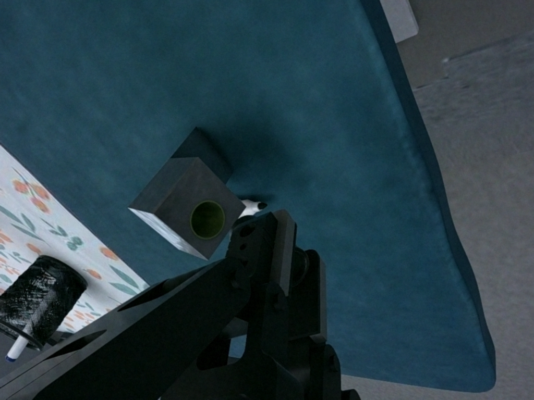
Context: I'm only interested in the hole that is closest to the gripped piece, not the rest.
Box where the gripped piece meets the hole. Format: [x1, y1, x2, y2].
[160, 150, 300, 290]
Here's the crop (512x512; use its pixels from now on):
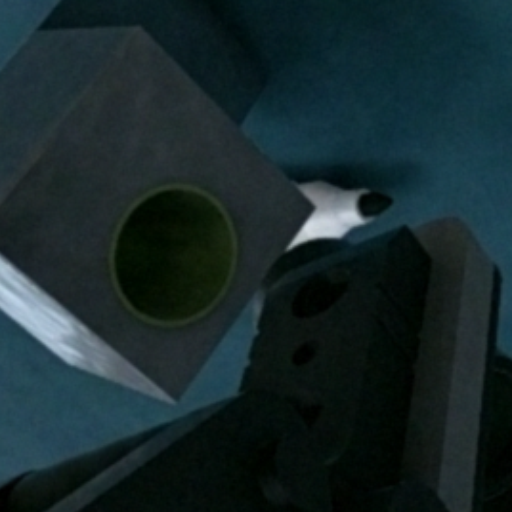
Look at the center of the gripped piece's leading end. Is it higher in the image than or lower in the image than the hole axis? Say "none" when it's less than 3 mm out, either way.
none
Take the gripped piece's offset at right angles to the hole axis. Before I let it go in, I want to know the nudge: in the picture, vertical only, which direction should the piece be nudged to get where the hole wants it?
Up
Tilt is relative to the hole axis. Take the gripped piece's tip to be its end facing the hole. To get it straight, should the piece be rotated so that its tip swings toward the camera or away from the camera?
Toward the camera
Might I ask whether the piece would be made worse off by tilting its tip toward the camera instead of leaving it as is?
No
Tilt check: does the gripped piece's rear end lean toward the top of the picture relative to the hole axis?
no
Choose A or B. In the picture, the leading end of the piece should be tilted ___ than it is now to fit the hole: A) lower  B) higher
A
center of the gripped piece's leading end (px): [318, 303]
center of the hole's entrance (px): [175, 255]
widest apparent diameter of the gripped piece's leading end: 141 px
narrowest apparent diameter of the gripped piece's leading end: 120 px
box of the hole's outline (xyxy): [114, 189, 232, 321]
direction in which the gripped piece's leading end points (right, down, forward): [-0.45, -0.25, 0.86]
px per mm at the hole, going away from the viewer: 6.1
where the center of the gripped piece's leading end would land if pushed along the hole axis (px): [173, 269]
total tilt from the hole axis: 15 degrees
